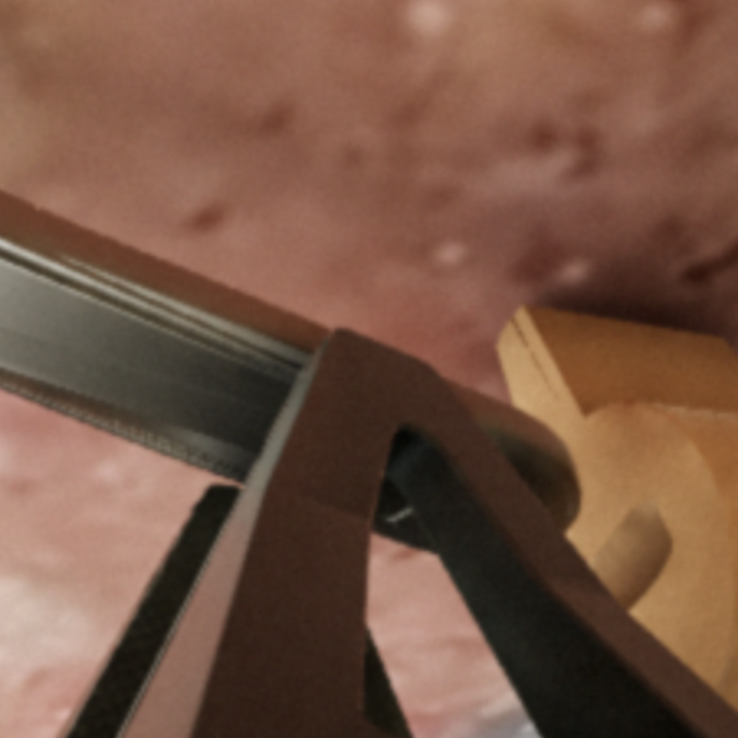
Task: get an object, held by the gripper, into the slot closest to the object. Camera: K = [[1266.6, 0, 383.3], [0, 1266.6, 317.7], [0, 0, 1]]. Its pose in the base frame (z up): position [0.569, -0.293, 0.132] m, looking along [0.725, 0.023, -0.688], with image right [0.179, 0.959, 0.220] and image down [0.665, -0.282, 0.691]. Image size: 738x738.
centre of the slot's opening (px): (612, 581)
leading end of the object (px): (563, 519)
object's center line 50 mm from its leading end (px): (217, 378)
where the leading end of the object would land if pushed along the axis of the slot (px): (619, 524)
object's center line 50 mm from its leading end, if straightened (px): (185, 488)
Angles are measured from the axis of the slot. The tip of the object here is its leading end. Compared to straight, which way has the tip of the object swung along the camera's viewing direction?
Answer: Away from the camera
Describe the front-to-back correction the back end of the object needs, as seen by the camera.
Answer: Leaning away from the camera
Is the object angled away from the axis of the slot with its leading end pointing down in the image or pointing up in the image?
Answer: down
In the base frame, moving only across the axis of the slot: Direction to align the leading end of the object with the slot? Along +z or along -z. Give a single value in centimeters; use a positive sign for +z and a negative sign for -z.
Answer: +0.51
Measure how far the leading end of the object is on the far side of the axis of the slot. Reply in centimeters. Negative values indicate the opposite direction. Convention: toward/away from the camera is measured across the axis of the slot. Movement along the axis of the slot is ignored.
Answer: -0.11
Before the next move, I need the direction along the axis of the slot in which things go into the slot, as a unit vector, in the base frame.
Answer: [0.56, 0.83, 0.00]
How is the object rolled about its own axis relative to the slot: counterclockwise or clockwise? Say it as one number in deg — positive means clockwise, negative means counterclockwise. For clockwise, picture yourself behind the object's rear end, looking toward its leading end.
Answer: +1
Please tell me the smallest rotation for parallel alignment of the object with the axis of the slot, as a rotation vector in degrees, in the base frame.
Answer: [-7, 5, 11]
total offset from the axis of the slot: 0.74 cm
